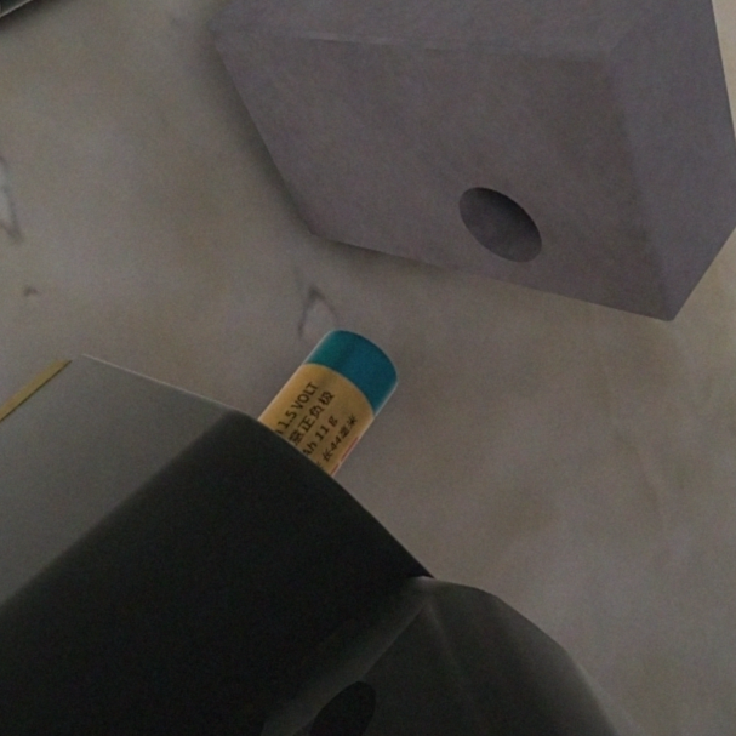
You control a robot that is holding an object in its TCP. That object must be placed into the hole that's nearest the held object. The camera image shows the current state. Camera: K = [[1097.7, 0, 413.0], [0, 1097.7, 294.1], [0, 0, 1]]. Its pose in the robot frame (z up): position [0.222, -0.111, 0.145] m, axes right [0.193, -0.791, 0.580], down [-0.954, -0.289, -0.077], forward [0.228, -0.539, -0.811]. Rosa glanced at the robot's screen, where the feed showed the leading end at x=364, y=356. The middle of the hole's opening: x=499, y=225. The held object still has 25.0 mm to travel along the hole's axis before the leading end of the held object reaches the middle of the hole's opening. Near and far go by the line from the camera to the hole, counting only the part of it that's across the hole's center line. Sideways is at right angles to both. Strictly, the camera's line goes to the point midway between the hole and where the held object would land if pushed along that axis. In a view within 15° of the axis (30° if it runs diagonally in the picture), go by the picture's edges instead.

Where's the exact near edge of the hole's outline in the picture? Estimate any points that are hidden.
x=518, y=203
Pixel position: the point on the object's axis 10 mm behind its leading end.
x=315, y=420
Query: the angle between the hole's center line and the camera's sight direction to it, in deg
56
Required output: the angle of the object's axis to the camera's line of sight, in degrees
61
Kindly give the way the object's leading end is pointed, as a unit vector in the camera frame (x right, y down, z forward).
[0.50, -0.67, 0.55]
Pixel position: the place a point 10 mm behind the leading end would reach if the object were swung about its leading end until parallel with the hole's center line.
x=310, y=420
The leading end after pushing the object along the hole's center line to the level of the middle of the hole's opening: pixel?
x=482, y=217
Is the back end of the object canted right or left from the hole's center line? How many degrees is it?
3° right
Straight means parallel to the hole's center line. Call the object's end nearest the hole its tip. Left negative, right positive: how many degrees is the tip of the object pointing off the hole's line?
-3°
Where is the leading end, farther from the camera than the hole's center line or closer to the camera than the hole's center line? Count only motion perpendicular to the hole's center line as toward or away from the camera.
farther
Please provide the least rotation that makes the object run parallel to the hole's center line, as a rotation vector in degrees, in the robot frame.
[-3, -5, -1]
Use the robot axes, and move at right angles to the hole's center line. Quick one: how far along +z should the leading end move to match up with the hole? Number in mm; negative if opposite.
2
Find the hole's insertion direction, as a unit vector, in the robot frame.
[0.86, -0.51, 0.00]
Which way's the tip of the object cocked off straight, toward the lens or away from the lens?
Away
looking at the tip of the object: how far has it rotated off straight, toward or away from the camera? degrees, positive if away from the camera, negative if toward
+5°
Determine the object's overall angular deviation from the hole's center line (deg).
6
